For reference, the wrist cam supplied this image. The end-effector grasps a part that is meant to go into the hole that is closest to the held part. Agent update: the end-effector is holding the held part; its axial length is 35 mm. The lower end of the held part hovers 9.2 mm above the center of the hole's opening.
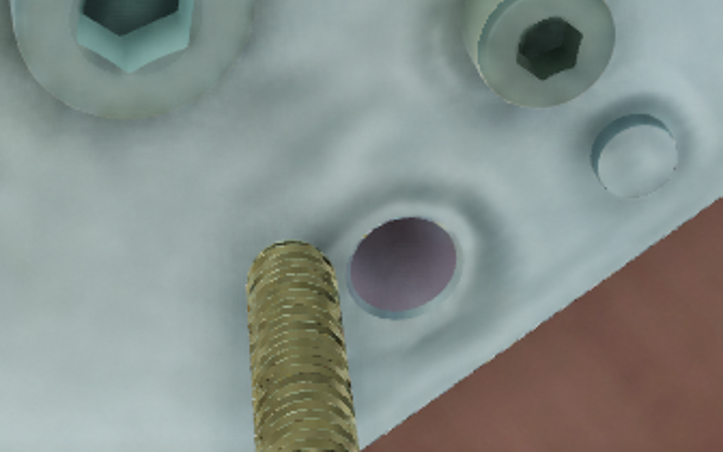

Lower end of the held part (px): [290, 270]
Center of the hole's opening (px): [404, 268]
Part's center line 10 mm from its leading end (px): [300, 368]
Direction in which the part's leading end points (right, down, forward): [-0.07, -0.28, 0.96]
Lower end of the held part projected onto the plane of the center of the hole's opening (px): [262, 181]
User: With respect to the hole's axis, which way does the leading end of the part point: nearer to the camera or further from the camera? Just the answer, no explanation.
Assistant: Further
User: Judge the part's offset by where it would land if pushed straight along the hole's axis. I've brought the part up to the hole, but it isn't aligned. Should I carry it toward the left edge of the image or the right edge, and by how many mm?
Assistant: The right edge, 6 mm
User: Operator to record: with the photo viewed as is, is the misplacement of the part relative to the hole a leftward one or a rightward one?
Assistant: Leftward
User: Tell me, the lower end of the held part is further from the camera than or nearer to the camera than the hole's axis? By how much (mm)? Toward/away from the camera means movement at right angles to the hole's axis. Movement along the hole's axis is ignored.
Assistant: Nearer, 9 mm
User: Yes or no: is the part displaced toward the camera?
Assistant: Yes
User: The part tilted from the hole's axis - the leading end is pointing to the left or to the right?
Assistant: Right
